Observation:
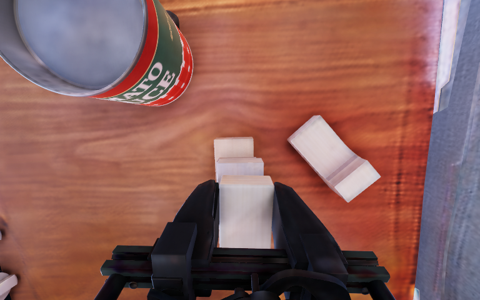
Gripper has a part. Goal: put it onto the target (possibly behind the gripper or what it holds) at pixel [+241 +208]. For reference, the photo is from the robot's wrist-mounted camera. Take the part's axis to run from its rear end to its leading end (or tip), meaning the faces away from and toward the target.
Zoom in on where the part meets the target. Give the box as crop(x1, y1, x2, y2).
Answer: crop(130, 90, 340, 300)
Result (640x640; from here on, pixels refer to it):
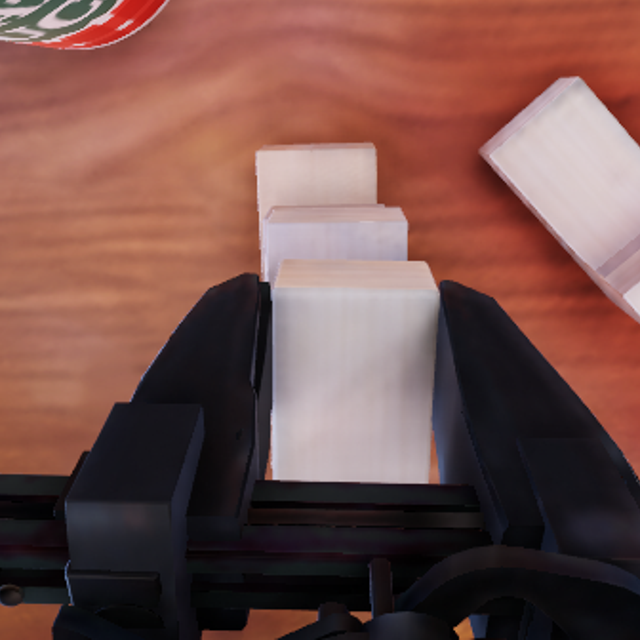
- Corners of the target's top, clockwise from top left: (264, 221), (410, 220), (408, 489), (273, 490)
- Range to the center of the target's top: 12.8 cm
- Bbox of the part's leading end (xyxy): [278, 257, 428, 517]
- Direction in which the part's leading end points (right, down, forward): [0.01, -0.23, 0.97]
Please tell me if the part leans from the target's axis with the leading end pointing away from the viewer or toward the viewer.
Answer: Toward
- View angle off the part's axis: 33 deg
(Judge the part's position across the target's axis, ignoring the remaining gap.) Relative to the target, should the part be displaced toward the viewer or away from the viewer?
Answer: Toward the viewer
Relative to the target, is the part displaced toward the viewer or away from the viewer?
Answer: Away from the viewer
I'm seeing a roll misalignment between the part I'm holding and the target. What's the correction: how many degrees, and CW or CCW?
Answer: 2° CCW
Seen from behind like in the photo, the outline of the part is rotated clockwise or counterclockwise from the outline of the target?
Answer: clockwise
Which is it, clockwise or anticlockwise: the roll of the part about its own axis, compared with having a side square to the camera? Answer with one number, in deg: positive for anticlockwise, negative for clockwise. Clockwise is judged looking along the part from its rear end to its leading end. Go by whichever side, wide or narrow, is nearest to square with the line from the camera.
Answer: -3
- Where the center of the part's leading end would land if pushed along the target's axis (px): (350, 389)
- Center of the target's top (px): (338, 361)
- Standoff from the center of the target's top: 2.1 mm
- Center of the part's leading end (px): (350, 394)
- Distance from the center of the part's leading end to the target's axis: 7.1 mm
